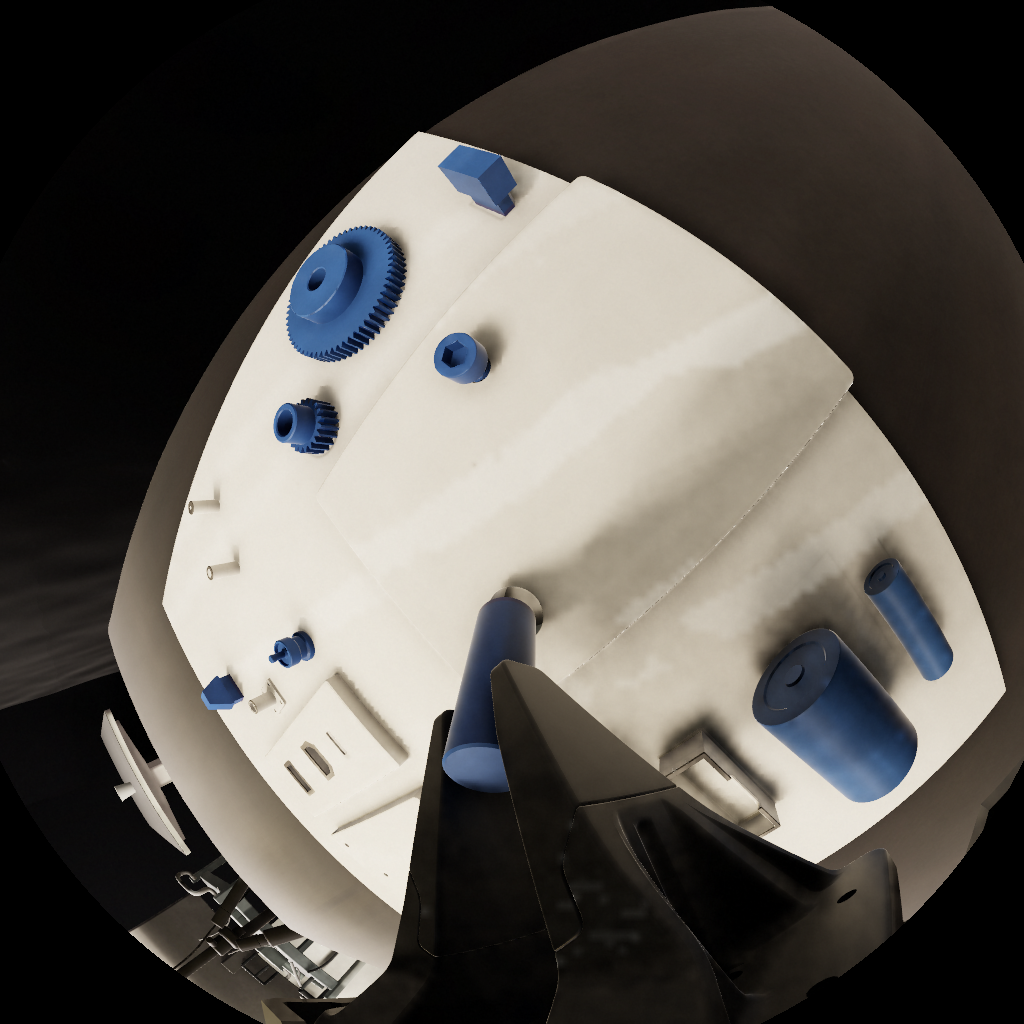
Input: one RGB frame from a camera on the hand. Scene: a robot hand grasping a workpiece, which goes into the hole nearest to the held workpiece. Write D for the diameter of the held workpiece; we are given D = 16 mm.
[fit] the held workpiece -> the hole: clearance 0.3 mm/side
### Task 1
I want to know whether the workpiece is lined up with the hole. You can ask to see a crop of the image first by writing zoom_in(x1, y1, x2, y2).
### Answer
zoom_in(300, 530, 590, 820)
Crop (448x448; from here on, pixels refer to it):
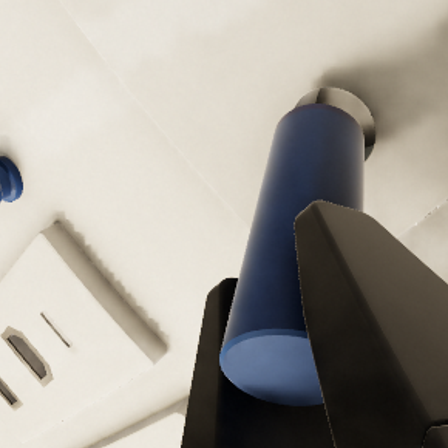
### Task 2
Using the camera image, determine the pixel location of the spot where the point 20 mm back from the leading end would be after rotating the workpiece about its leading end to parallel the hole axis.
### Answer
(272, 182)
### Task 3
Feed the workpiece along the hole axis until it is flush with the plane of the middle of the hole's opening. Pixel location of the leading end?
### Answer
(331, 128)
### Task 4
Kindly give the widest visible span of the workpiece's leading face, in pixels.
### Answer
91
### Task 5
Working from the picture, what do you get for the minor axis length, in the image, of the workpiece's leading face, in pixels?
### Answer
74
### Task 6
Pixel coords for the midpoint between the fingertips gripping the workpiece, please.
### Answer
(285, 258)
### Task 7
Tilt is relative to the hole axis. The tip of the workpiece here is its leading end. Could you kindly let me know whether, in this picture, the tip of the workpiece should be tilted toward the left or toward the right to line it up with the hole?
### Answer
The tip should be tilted toward the right.
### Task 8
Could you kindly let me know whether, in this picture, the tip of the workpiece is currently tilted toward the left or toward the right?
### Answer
The tip is tilted toward the left.
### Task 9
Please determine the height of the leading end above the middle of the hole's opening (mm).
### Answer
7.1
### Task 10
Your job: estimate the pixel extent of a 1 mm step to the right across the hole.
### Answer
5.1
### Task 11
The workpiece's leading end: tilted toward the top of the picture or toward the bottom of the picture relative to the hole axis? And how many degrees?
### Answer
14° up
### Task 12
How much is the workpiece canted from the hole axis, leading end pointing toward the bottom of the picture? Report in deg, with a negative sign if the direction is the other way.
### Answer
-14
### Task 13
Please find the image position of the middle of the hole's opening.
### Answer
(331, 130)
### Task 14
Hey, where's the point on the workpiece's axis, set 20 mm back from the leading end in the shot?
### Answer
(309, 214)
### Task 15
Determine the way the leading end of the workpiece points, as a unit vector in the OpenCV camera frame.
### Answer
[0.06, -0.31, 0.95]
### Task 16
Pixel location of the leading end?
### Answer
(319, 140)
